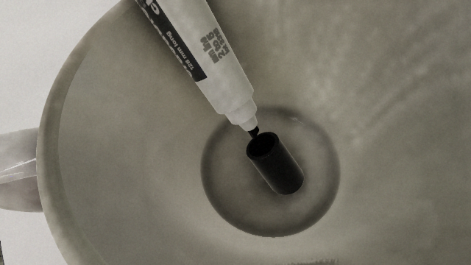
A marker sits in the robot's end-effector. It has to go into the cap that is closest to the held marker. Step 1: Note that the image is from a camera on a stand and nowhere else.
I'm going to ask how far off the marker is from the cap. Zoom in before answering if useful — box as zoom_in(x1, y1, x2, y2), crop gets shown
zoom_in(190, 80, 300, 190)
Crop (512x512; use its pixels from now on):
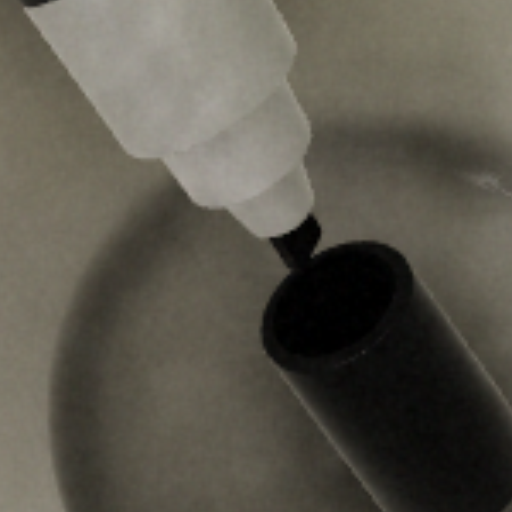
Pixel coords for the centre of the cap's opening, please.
[332, 302]
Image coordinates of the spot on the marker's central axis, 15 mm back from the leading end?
[229, 139]
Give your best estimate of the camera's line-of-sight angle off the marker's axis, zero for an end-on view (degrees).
54.7
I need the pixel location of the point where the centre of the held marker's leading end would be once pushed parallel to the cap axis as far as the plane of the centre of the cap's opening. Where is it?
[334, 302]
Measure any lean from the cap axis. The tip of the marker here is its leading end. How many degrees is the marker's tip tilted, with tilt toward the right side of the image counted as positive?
-2.1°
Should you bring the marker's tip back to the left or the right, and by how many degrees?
The right, 2.1°
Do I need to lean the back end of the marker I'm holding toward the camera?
Yes.
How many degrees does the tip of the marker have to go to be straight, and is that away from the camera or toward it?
2.7°, away from the camera
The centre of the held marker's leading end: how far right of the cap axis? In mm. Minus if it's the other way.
0
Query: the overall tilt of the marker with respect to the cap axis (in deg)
3.4
